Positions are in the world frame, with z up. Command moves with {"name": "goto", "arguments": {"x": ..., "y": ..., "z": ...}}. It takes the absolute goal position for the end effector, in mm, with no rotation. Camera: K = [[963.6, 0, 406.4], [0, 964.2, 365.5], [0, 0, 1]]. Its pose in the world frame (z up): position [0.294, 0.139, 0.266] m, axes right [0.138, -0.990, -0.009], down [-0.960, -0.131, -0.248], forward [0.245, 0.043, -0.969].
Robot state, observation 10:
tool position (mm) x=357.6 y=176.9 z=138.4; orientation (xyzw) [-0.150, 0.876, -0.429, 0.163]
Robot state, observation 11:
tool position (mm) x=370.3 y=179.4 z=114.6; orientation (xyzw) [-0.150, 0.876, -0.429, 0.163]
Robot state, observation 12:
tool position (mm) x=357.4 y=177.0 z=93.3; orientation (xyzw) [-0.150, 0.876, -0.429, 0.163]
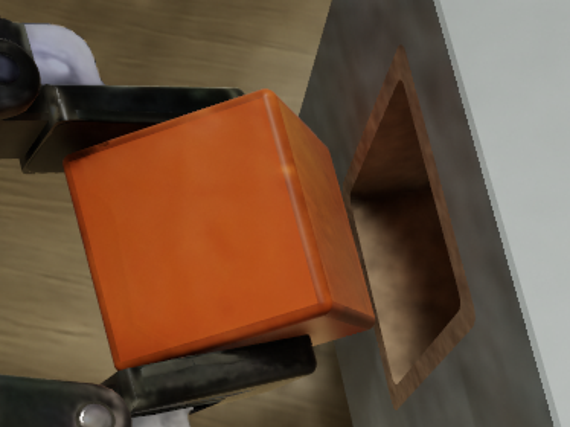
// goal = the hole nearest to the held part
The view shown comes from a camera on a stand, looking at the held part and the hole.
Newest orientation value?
[-0.150, 0.876, -0.429, 0.163]

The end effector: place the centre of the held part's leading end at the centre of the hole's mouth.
{"name": "goto", "arguments": {"x": 355.2, "y": 164.5, "z": 90.5}}

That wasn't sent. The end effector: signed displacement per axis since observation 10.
x=-0.2 y=0.1 z=-45.1

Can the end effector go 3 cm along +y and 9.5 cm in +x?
{"name": "goto", "arguments": {"x": 452.4, "y": 207.0, "z": 93.3}}
